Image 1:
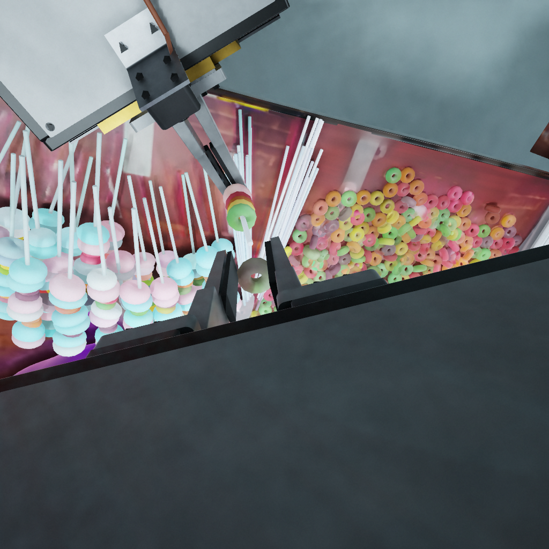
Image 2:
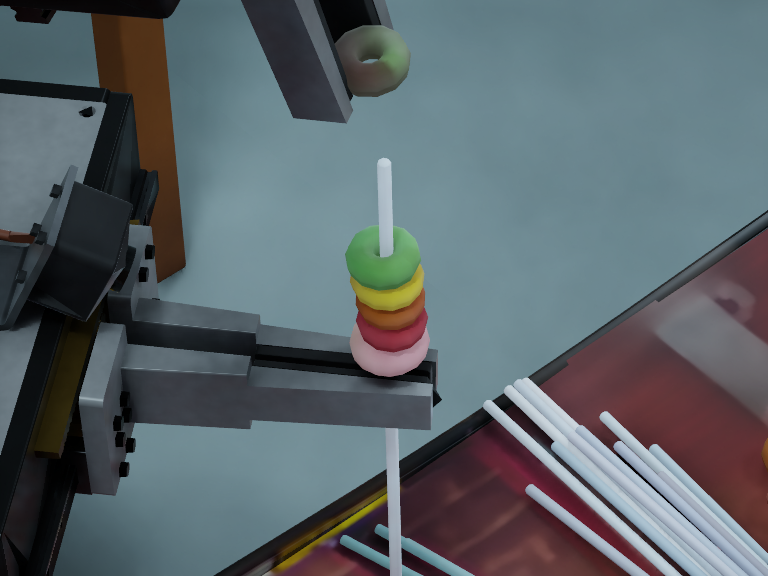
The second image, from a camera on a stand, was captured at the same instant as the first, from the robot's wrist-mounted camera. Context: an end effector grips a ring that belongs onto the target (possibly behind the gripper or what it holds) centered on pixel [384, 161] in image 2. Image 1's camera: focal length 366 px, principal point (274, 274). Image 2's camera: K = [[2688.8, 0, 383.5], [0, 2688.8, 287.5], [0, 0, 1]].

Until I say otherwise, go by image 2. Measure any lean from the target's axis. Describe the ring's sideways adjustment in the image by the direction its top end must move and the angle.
Right, 5°
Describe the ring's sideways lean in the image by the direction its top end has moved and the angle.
Left, 5°
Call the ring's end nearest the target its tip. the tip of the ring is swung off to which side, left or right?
right
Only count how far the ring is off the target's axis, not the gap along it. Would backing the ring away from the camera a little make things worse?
No
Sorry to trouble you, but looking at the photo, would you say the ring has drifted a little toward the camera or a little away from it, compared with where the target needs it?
toward
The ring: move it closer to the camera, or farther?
Farther
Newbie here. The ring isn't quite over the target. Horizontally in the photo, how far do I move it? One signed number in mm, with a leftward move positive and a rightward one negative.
-2.4 mm
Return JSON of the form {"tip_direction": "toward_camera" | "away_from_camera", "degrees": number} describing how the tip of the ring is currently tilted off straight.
{"tip_direction": "away_from_camera", "degrees": 4}
